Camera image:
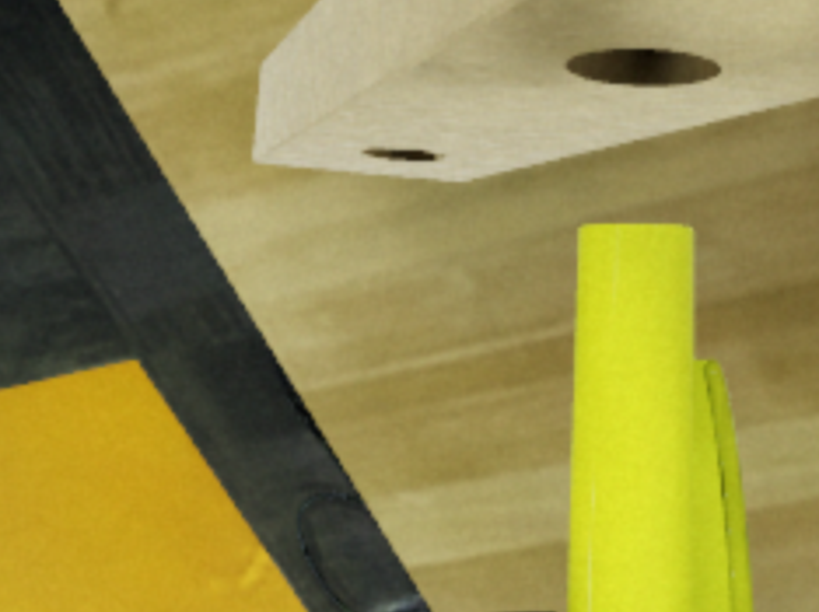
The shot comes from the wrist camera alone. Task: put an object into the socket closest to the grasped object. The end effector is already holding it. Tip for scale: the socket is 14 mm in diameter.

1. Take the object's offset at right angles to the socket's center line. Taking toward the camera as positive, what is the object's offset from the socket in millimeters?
-4.8 mm

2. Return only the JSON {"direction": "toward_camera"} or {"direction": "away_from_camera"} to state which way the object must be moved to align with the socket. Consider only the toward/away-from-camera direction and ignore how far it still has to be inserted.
{"direction": "toward_camera"}

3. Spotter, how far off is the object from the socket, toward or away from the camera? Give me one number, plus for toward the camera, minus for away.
-4.8 mm
